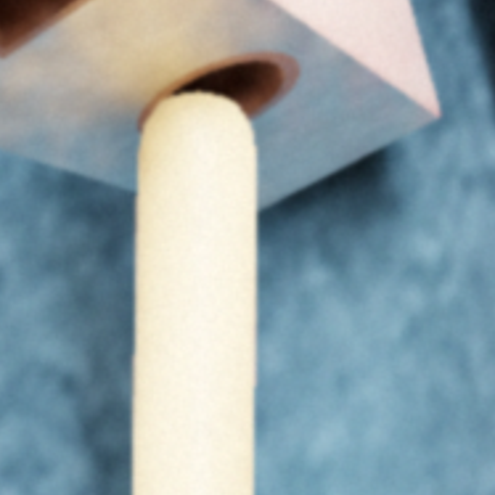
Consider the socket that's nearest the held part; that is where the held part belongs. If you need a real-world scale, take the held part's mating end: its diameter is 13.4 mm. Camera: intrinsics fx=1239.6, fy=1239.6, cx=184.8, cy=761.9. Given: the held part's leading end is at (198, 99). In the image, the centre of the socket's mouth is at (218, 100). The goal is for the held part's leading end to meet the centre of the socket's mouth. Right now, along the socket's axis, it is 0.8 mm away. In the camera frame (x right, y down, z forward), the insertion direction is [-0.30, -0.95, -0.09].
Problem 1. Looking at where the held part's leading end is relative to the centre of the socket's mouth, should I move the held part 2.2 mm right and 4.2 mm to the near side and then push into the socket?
No. That move goes the wrong way. Tilt the held part's back end 18° right, pivoting on its leading end. Shift the held part 2.2 mm right and 4.2 mm to the far side. Then guide it straight in.

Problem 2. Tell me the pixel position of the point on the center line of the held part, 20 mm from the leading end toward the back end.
(195, 287)

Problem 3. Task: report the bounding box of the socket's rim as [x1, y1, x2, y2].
[152, 61, 284, 135]

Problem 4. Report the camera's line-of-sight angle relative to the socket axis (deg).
69

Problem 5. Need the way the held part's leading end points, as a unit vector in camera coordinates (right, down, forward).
[0.01, -0.99, -0.11]

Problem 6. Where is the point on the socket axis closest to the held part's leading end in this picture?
(220, 107)

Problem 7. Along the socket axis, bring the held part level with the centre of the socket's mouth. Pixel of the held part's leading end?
(195, 92)
